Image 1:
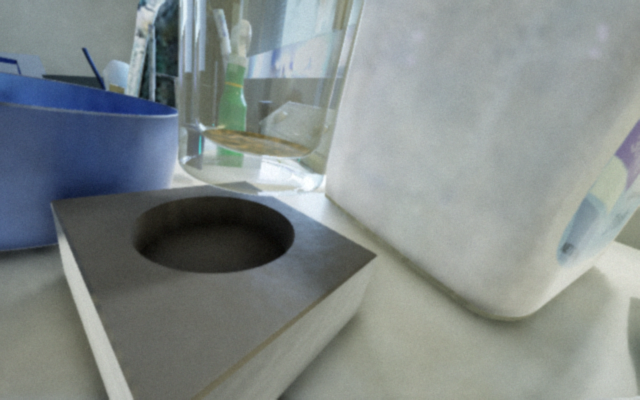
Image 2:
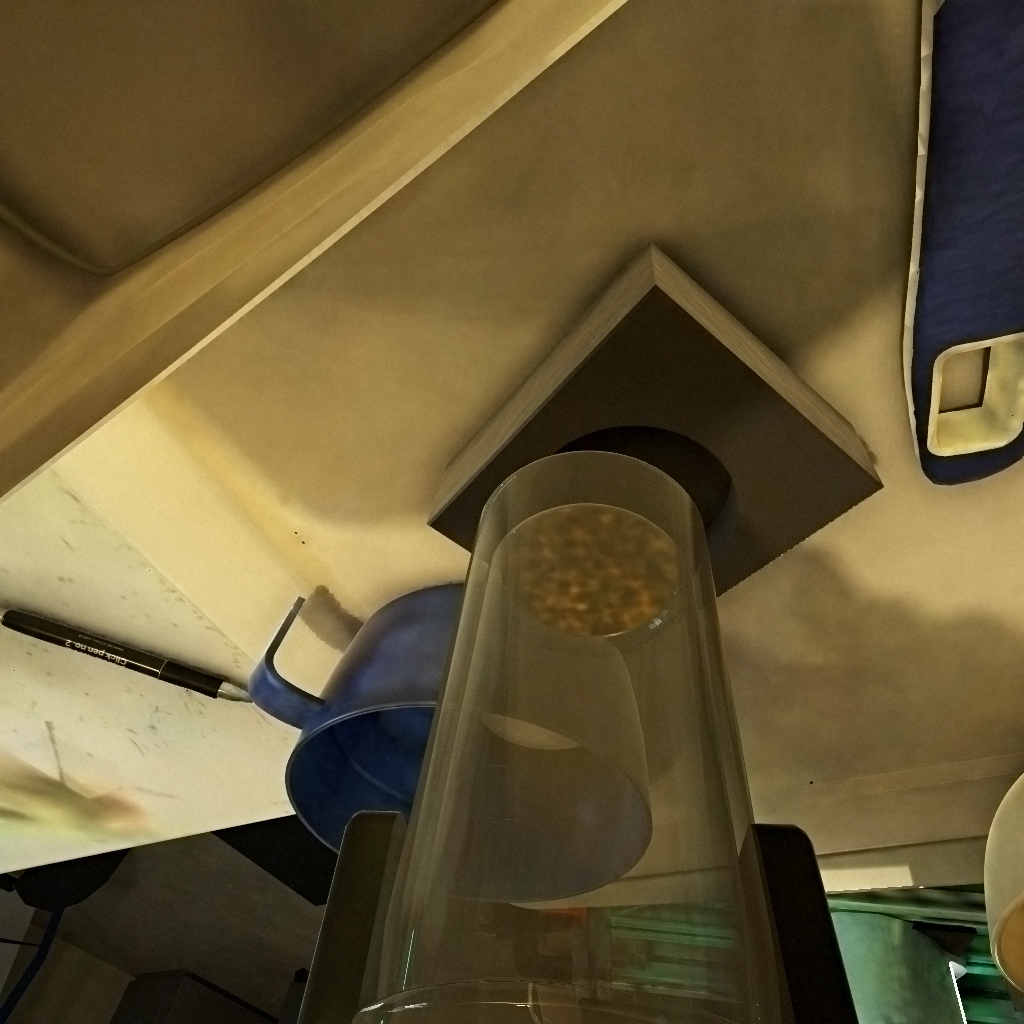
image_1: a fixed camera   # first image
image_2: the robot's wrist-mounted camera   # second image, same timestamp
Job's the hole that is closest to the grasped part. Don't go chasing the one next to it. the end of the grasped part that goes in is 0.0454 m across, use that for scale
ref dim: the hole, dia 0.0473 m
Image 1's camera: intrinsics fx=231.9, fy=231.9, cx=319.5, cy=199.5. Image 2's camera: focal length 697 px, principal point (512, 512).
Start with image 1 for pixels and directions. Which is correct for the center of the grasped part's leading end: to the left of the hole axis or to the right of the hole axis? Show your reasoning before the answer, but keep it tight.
Leading end at (256, 172), hole at (223, 224)
Gap along the axis ≈ 17.1 mm
Pushed straight in, it lands at (250, 216)
Its miss has a component of 26.5 px to the right
Scale that way ≈ 3.06 px/mm
Offset = 26.5 / 3.06 = 8.7 mm
So: Right

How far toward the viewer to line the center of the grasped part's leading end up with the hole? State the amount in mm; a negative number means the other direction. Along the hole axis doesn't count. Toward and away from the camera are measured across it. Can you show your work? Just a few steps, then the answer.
Image 1: leading end at (256, 172), hole at (223, 224)
Image 2: leading end at (589, 539), hole at (629, 515)
Let g be the gap along the axis, d the offset away from image 1's camera, and s the offset to the right in image 1
s ≈ 8.7 mm
In image 1 it looks 18.1 mm out along the axis: 0.87 g + 0.49 d - 0.03 s = 18.1
In image 2 it looks -8.3 mm across the axis (right is positive): -0.99 d - 0.16 s = -8.3
Solving: g = 17.2 mm, d = 7.0 mm
So: 7.0

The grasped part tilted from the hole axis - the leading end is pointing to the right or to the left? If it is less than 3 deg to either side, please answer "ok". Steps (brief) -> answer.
Leading end at (256, 172)
30 mm back along its center line: (268, 75)
If it were straight, that would be at (268, 75)
The difference has a component of 0.1 px to the left
At about 3.56 px/mm, that's 0.1 / 3.56 = 0.0 mm
Its back end leans asin(0.0 / 30) = 0° that way
So: ok
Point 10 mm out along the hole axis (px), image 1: (225, 196)
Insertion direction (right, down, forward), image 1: [-0.22, 0.91, 0.34]
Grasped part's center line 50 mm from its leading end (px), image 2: (581, 758)
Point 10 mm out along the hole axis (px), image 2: (630, 544)
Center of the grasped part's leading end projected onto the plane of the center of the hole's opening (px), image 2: (591, 490)
